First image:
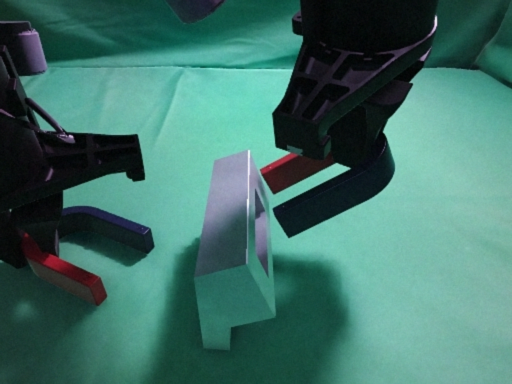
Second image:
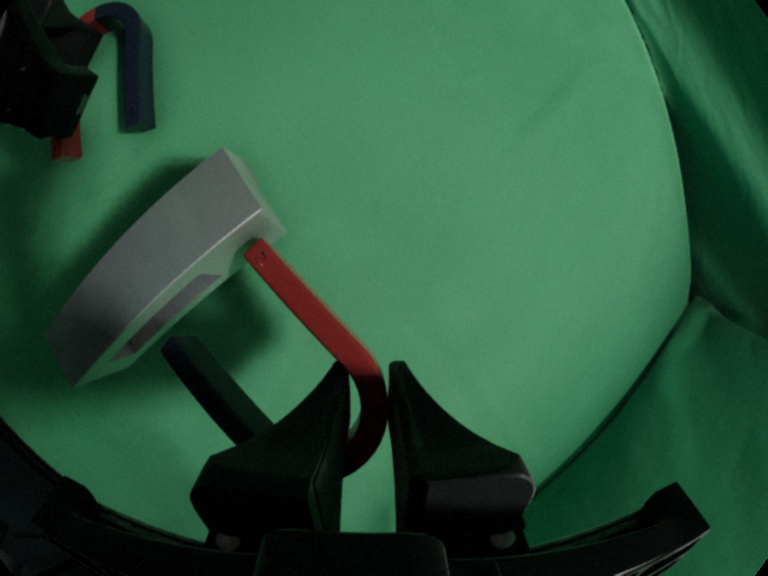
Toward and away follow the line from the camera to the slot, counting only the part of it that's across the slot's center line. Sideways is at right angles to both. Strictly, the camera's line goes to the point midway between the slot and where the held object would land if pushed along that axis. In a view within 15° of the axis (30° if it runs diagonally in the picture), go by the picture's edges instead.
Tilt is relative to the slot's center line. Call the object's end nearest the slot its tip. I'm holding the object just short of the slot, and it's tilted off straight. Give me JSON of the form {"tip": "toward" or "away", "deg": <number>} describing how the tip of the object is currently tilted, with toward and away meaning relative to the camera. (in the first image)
{"tip": "toward", "deg": 2}

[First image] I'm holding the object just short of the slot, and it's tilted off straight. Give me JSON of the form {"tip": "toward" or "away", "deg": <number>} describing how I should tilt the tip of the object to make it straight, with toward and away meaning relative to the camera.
{"tip": "away", "deg": 2}

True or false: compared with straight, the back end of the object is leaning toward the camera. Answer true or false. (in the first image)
false

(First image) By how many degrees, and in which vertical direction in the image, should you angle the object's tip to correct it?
11° up

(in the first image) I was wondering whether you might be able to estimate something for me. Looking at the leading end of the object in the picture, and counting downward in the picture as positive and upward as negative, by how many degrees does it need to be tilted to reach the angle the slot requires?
-11°

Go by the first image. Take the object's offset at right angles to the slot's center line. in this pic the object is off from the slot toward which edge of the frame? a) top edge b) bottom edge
a

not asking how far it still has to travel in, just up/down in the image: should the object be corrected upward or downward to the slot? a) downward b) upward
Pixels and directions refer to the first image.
a

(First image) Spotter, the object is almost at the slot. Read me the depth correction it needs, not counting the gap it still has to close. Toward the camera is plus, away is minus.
+20.8 mm

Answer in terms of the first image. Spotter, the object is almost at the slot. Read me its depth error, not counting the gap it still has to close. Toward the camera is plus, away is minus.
-20.8 mm

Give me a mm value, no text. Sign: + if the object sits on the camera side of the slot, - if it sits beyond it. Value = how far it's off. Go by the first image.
-20.8
